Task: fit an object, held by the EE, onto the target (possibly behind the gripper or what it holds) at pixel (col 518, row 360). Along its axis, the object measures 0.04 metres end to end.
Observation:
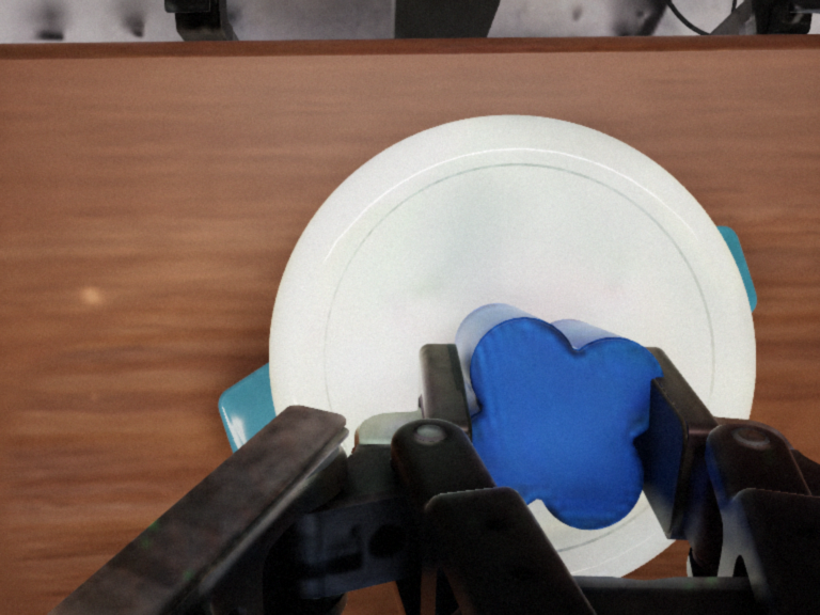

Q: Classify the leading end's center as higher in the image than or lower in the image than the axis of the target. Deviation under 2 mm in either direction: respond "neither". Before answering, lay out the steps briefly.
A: Leading end at [523, 388], target at [518, 360]
Gap along the axis ≈ 1.5 mm
Pushed straight on, it lands at [522, 388]
Its miss has a component of 27.5 px toward the bottom of the picture
Scale that way ≈ 4.25 px/mm
Offset = 27.5 / 4.25 = 6.5 mm
Answer: lower
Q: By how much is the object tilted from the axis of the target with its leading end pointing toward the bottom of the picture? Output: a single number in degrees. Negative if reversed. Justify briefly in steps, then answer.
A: Leading end at [523, 388]
30 mm back along its center line: [548, 414]
If it were straight, that would be at [550, 402]
The difference has a component of 11.5 px toward the bottom of the picture
At about 5.08 px/mm, that's 11.5 / 5.08 = 2.3 mm
Its back end leans asin(2.3 / 30) = 4° that way, so its leading end points toward the top of the picture
Answer: -4
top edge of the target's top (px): [518, 126]
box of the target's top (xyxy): [284, 128, 747, 592]
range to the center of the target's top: 19.6 cm
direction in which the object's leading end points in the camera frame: [-0.02, -0.07, 1.00]
